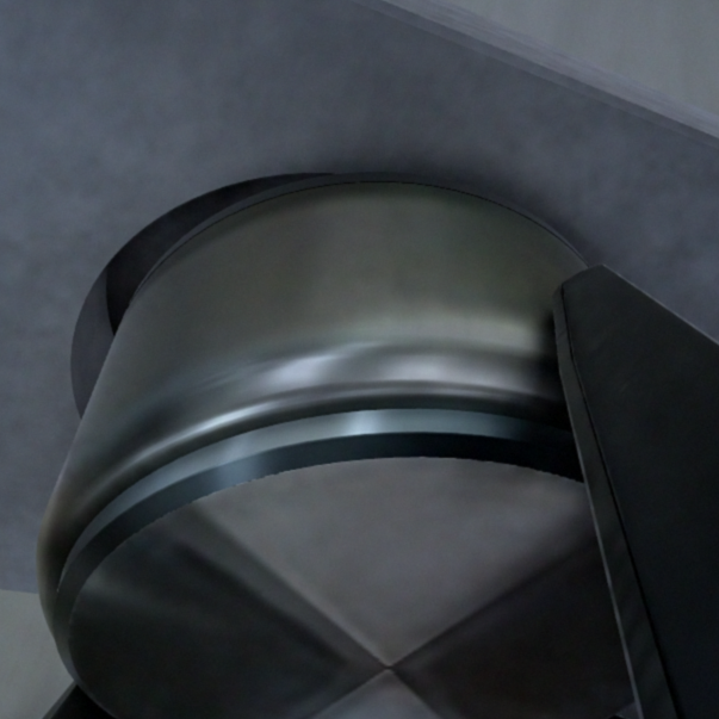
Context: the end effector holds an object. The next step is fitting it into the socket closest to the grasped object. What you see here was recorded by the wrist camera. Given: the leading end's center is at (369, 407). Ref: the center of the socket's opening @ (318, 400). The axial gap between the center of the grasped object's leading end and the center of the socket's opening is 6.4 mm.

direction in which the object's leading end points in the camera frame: [-0.05, -0.65, 0.76]

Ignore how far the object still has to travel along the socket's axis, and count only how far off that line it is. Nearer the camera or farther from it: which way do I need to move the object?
Farther from it.
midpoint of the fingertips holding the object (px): (334, 519)
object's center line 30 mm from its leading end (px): (383, 594)
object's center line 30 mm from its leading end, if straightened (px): (394, 586)

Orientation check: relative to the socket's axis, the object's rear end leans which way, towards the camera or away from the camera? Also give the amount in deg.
away, 3°
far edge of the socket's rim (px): (336, 547)

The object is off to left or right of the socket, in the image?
Right
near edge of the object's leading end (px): (355, 171)
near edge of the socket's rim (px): (291, 173)
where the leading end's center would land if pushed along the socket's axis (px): (366, 379)
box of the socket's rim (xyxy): [71, 172, 549, 549]
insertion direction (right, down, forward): [-0.09, -0.61, 0.79]

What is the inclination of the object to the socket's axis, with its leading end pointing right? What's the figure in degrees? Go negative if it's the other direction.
2

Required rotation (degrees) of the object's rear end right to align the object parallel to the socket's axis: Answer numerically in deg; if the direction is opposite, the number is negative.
2
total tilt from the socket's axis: 4°
